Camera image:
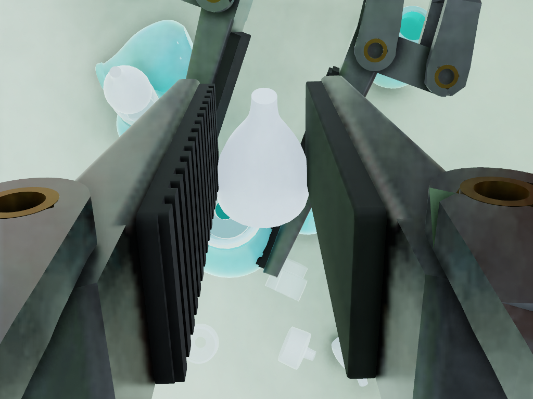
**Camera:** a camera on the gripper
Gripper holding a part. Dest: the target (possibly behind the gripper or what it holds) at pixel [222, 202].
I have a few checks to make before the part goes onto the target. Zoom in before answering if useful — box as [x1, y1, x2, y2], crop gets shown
[100, 20, 410, 330]
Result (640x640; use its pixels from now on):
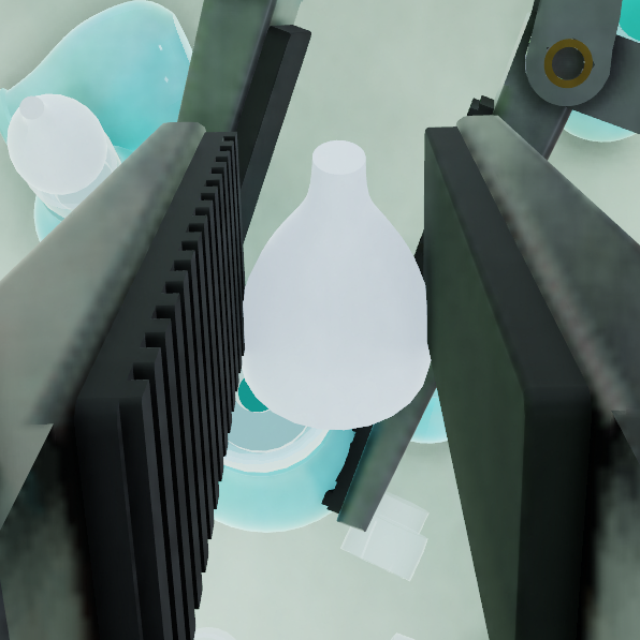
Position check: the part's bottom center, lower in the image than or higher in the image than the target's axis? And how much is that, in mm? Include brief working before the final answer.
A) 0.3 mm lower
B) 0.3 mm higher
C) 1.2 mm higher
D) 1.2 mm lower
Bottom at [335, 355], target at [253, 377]
Gap along the axis ≈ 9.5 mm
Pushed straight on, it lands at [333, 366]
Its miss has a component of 11.1 px toward the top of the picture
Scale that way ≈ 8.96 px/mm
Offset = 11.1 / 8.96 = 1.2 mm
Answer: C
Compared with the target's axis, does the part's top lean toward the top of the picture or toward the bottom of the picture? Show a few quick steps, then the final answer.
Bottom at [335, 355]
20 mm back along its center line: [338, 209]
If it were straight, that would be at [340, 325]
The difference has a component of 123.8 px toward the top of the picture
At about 11.15 px/mm, that's 123.8 / 11.15 = 11.1 mm
Its top leans asin(11.1 / 20) = 34° that way, so its bottom points toward the bottom of the picture
Answer: Up
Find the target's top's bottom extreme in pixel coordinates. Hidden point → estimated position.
[252, 464]
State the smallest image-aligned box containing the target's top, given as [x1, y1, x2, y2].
[166, 292, 340, 464]
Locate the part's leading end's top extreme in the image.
[334, 287]
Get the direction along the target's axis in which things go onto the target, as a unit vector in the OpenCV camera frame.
[-0.03, 0.12, 0.99]
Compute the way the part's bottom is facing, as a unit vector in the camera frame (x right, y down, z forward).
[-0.02, 0.65, 0.76]
